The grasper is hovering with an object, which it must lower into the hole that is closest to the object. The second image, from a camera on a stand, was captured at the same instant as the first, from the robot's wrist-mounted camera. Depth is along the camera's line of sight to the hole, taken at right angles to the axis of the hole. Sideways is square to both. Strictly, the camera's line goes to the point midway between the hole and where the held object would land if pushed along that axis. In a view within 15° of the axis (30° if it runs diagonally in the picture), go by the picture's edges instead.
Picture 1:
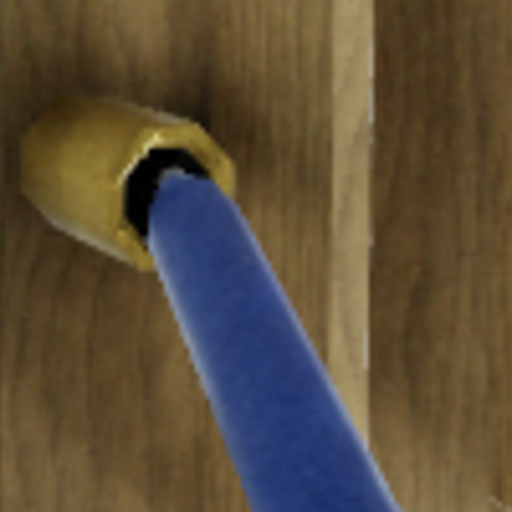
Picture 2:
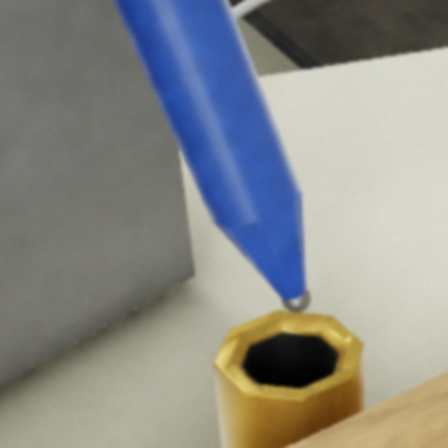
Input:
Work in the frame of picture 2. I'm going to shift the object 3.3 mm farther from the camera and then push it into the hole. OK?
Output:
No. That move goes the wrong way. Tilt the object's rear end 16.9° right and 8.2° closer to the camera, pivoting on its leading end. Shift the object 3.3 mm closer to the camera. Then slide it straight in.
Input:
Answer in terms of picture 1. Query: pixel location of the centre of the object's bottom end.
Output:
(170, 177)
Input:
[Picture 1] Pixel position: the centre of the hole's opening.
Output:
(171, 196)
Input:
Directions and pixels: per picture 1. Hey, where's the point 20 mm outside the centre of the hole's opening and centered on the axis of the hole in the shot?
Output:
(249, 228)
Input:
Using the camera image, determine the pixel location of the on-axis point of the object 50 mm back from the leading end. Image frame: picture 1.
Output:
(259, 369)
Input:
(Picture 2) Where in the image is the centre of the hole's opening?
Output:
(290, 352)
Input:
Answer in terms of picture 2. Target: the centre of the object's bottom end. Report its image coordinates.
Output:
(301, 310)
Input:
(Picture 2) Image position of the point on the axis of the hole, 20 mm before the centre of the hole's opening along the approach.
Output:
(282, 214)
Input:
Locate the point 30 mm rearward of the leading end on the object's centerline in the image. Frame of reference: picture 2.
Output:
(206, 82)
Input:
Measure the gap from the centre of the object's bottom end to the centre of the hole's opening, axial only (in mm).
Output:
3.9 mm
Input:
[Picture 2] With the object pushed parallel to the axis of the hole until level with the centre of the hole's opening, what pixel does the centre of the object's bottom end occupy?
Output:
(302, 335)
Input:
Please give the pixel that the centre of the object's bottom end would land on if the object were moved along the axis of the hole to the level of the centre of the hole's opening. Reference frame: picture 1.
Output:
(156, 171)
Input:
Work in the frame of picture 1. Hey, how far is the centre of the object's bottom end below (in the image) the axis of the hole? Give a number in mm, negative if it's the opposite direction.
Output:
-2.0
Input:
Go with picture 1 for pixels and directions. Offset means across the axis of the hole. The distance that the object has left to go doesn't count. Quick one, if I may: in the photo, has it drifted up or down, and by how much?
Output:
Up, 2.0 mm
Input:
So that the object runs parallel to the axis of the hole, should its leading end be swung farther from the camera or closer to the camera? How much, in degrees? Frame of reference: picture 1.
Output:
Closer, 10.6°
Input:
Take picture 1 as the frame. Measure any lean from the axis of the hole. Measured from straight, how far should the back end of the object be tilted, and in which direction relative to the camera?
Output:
10.6°, away from the camera
